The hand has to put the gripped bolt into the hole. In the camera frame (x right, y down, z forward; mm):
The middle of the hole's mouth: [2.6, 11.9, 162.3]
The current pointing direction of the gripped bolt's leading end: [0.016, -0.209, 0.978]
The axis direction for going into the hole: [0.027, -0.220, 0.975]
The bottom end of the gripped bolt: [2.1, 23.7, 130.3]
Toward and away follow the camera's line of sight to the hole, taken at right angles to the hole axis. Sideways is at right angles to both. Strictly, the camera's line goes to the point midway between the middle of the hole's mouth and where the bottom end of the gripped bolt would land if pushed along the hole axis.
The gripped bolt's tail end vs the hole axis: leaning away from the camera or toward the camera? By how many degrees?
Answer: 1° toward
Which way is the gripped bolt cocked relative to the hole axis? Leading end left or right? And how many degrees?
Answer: 1° left
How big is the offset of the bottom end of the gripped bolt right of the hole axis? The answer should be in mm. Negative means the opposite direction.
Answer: 0.6
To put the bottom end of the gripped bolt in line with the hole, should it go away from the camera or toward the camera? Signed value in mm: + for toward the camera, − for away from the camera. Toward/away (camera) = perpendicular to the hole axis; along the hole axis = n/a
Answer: 4.4
